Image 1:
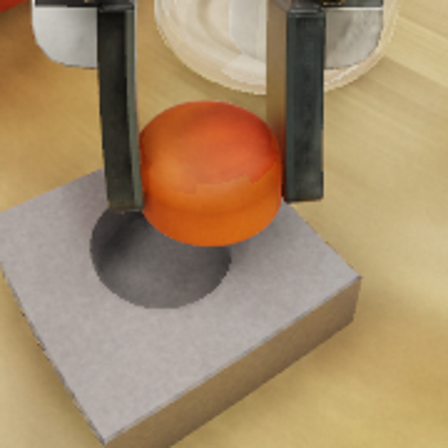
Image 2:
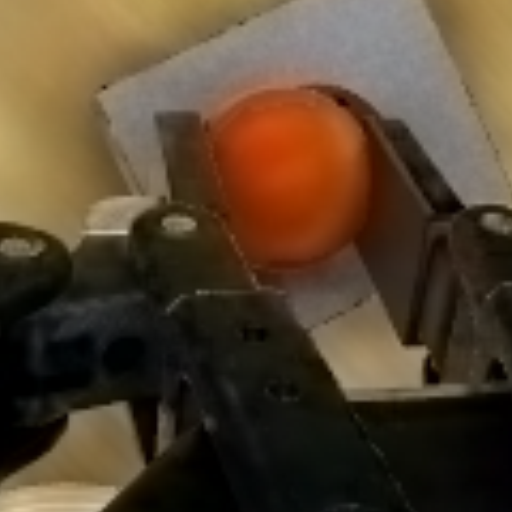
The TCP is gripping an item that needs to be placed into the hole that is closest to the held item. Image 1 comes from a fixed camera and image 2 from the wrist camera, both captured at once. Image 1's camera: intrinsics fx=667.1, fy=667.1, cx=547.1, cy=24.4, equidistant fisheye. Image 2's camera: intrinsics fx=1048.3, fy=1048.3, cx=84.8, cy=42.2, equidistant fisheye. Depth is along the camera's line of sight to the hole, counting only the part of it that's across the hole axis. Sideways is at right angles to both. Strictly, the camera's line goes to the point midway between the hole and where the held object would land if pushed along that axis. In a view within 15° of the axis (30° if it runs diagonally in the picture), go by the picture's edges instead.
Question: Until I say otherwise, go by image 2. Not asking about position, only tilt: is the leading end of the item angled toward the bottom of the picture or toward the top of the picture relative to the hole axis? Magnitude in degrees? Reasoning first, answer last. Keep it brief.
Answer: Leading end at [272, 175]
10 mm back along its center line: [287, 180]
If it were straight, that would be at [286, 173]
The difference has a component of 7.1 px toward the bottom of the picture
At about 6.31 px/mm, that's 7.1 / 6.31 = 1.1 mm
Its rear end leans asin(1.1 / 10) = 6° that way, so its leading end points toward the top of the picture
Answer: up, 6°

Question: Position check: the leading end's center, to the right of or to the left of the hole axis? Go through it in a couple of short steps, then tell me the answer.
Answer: Leading end at [272, 175], hole at [318, 168]
Gap along the axis ≈ 13.8 mm
Pushed straight in, it lands at [256, 176]
Its miss has a component of 61.8 px to the left
Scale that way ≈ 5.35 px/mm
Offset = 61.8 / 5.35 = 11.6 mm
Answer: left
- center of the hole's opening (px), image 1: [160, 245]
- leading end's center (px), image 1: [210, 193]
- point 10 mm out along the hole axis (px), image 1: [156, 215]
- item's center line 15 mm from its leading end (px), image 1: [206, 134]
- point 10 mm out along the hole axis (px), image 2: [333, 166]
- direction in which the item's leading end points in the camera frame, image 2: [-0.05, 0.03, 1.00]
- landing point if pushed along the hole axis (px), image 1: [212, 235]
